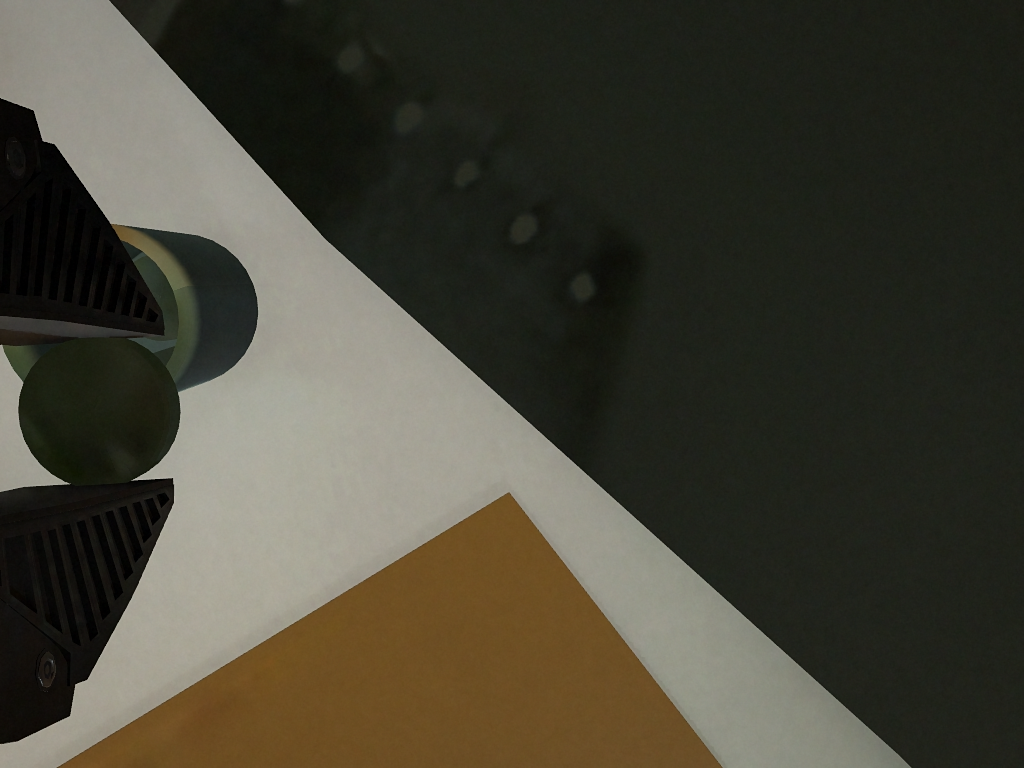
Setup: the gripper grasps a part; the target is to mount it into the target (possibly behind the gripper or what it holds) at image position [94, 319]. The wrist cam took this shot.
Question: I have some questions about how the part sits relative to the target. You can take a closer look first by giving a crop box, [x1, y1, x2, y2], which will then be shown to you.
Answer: [0, 130, 550, 680]
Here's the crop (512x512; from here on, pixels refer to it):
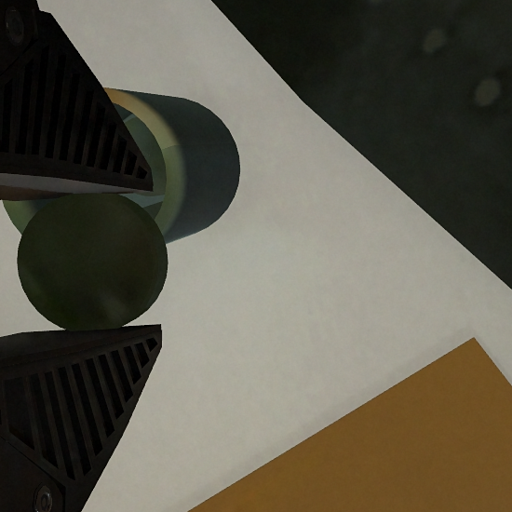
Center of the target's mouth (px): (87, 176)
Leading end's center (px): (100, 259)
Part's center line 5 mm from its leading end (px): (90, 263)
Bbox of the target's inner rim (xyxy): [9, 98, 166, 253]
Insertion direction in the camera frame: [-0.01, -0.09, 1.00]
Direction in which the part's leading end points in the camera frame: [0.02, -0.11, 0.99]
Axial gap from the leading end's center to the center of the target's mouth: 26 mm
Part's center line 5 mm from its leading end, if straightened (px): (91, 262)
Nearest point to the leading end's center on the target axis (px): (41, 181)
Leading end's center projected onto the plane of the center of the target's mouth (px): (139, 245)
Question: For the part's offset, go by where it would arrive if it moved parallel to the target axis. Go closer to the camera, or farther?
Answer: Farther.
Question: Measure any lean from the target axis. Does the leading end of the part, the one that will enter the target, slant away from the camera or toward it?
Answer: toward
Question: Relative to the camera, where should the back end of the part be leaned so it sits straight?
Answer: Toward the camera
